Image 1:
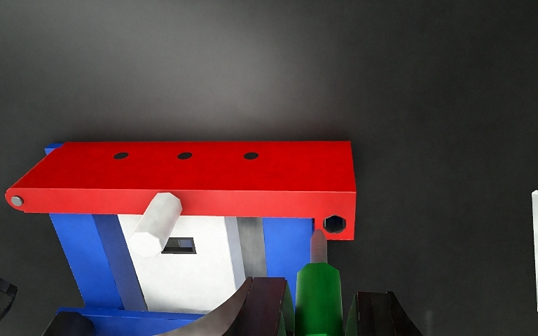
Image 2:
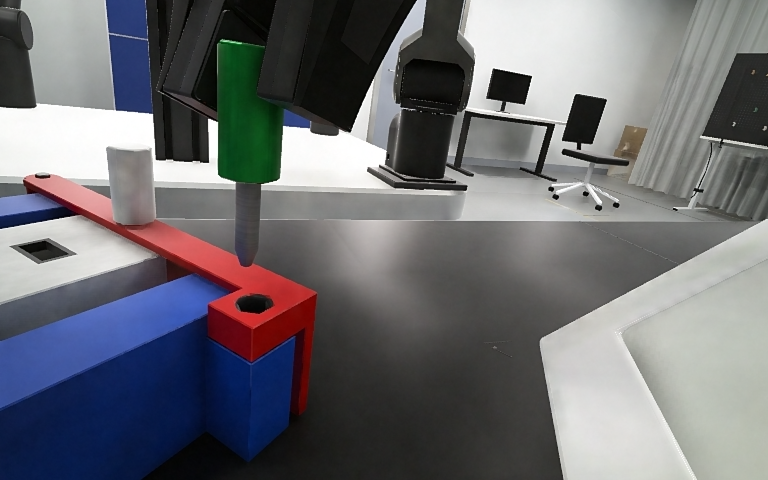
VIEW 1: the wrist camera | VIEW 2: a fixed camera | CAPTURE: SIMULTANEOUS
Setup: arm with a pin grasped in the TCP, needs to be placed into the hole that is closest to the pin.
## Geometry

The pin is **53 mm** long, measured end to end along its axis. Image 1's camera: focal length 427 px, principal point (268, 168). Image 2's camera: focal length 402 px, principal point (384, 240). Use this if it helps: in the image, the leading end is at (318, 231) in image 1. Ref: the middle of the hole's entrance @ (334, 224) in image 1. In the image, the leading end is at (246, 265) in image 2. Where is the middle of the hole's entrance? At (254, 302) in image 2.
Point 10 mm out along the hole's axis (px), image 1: (334, 241)
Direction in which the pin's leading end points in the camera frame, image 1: [0.10, -0.51, 0.85]
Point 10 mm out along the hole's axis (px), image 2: (255, 268)
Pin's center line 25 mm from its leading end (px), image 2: (248, 172)
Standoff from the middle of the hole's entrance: 7.6 mm
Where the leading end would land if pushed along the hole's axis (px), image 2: (245, 290)
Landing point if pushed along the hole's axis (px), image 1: (318, 219)
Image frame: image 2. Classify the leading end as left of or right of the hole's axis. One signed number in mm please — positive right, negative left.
-2.3
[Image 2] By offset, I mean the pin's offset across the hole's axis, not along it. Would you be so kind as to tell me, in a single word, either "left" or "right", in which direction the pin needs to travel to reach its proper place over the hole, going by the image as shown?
right
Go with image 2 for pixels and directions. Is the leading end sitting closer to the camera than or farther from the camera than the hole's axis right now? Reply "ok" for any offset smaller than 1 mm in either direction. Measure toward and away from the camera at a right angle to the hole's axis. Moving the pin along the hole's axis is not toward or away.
Farther
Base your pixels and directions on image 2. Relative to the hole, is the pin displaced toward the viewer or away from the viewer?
Away from the viewer
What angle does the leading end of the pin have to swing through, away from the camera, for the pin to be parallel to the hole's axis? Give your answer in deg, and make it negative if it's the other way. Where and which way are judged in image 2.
-1
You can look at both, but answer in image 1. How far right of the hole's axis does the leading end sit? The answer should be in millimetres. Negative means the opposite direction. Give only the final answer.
-6.2
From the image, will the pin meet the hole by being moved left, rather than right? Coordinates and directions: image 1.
No
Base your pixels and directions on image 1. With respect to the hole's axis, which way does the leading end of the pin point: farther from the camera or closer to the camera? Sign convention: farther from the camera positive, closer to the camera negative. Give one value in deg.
0
